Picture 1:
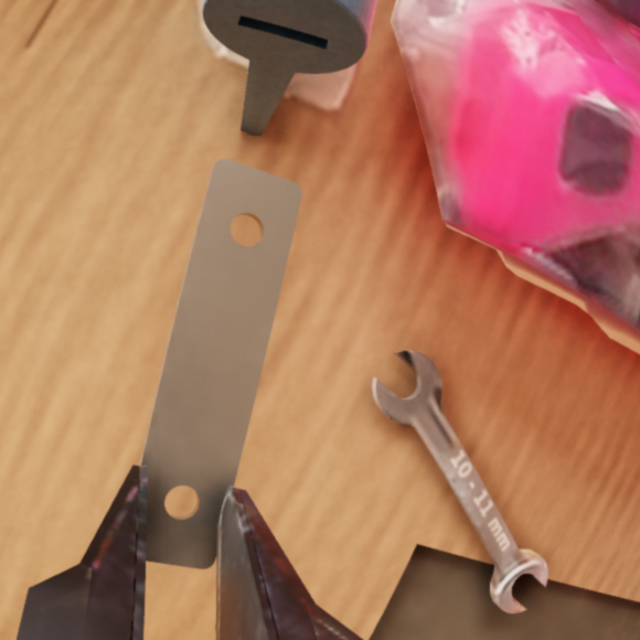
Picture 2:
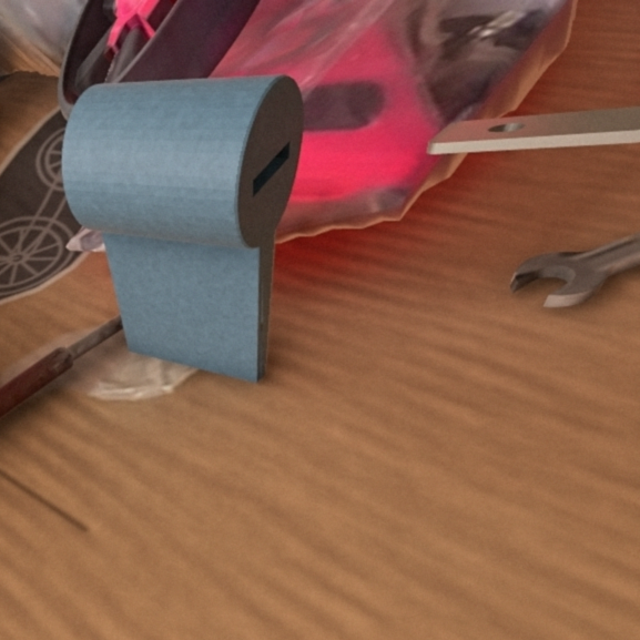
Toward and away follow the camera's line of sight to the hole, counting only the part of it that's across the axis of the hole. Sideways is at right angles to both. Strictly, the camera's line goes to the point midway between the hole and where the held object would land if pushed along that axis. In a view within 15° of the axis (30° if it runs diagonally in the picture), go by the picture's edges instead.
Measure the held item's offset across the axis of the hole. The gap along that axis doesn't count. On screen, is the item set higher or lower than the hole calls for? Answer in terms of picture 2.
higher

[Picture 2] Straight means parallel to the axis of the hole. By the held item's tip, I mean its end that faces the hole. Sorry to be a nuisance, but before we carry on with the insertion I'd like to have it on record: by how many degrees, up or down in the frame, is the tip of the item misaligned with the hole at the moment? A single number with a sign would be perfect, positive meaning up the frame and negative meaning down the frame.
-4°
